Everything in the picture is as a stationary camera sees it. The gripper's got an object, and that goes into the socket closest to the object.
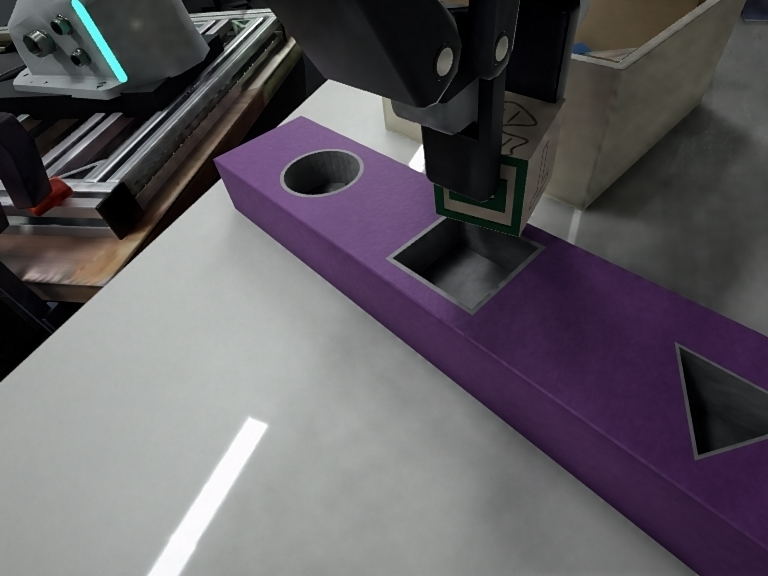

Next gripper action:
Swing the object's rear end 2 deg right and 5 deg farther from the camera, pivoting on its bottom. Turn it 15 deg clockwise, as seen from its rear end. Move the object 8 mm left and 17 mm closer to the camera. Then push it straight in.
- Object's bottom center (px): x=493, y=196
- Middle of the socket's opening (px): x=464, y=253
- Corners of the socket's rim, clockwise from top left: x=392, y=258, x=459, y=207, x=538, y=247, x=470, y=309
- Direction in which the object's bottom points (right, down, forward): [0.16, 0.60, 0.79]
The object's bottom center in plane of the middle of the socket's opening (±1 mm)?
No
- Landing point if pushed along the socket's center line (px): x=491, y=221
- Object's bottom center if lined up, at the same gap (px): x=465, y=228
